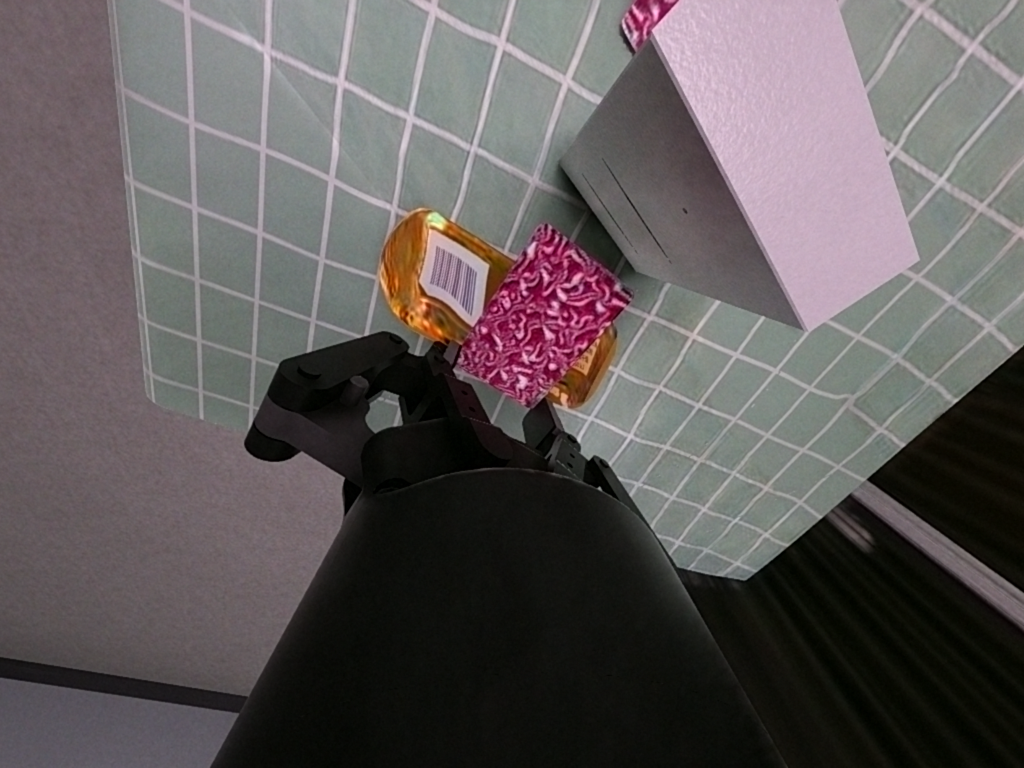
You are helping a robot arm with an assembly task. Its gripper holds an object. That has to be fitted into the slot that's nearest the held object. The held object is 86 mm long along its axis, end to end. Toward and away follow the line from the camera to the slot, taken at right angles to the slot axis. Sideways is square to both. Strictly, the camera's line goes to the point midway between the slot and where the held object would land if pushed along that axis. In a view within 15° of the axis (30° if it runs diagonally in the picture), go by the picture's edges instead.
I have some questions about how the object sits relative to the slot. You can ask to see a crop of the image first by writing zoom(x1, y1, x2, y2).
zoom(410, 110, 770, 470)
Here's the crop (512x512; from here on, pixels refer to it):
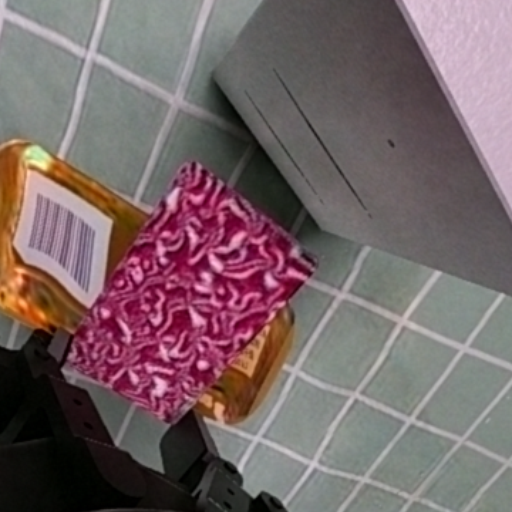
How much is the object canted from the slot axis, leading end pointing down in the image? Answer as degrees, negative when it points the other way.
-11
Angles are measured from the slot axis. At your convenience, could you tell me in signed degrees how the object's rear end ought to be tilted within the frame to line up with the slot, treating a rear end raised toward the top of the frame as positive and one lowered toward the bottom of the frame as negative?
+11°
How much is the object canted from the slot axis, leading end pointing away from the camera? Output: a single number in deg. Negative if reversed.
-10
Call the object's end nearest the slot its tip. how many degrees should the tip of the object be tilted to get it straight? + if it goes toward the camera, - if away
-10°
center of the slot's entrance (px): x=325, y=149
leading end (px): x=259, y=210
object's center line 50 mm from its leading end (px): x=169, y=327
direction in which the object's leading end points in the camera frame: [0.55, -0.69, -0.47]
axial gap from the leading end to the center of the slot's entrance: 26 mm
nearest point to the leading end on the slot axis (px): x=258, y=210
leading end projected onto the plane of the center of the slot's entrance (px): x=327, y=148
